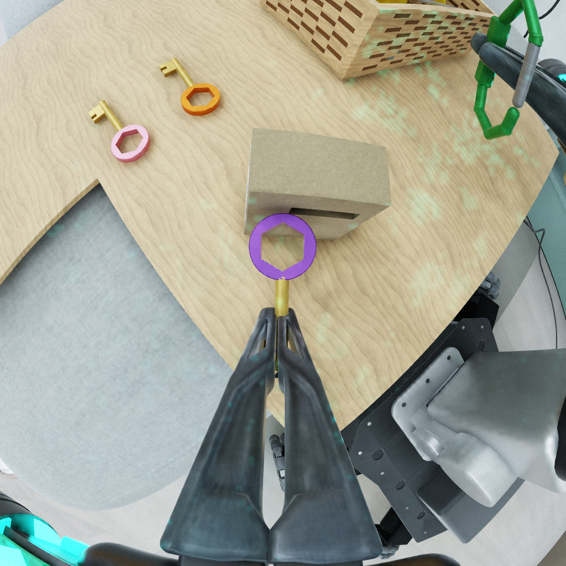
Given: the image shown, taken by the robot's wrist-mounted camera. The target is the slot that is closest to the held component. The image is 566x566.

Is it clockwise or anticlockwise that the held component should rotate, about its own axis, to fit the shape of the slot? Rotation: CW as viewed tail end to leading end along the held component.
clockwise

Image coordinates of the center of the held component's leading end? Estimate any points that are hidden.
(283, 214)

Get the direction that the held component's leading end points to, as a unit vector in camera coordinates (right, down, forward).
[0.02, -1.00, -0.05]

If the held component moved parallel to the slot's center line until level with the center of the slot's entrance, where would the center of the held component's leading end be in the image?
(283, 208)

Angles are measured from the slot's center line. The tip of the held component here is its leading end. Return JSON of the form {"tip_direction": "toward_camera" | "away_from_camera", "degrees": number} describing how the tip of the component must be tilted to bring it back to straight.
{"tip_direction": "away_from_camera", "degrees": 7}

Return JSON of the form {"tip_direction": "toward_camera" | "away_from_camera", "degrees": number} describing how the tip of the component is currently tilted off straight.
{"tip_direction": "toward_camera", "degrees": 7}

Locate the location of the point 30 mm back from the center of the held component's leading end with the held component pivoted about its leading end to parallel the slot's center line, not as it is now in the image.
(281, 305)

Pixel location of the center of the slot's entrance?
(324, 213)

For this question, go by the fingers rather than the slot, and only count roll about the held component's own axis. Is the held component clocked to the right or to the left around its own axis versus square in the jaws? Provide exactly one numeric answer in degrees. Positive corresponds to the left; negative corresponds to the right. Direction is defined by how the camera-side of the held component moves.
+1

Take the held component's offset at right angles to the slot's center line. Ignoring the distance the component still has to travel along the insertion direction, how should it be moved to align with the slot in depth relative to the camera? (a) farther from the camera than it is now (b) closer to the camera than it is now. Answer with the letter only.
a

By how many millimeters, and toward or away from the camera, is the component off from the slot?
4.9 mm toward the camera.

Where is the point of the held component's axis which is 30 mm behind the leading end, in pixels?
(281, 304)

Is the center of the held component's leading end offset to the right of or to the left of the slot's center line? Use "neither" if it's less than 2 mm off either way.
left

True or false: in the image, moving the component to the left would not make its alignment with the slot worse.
False
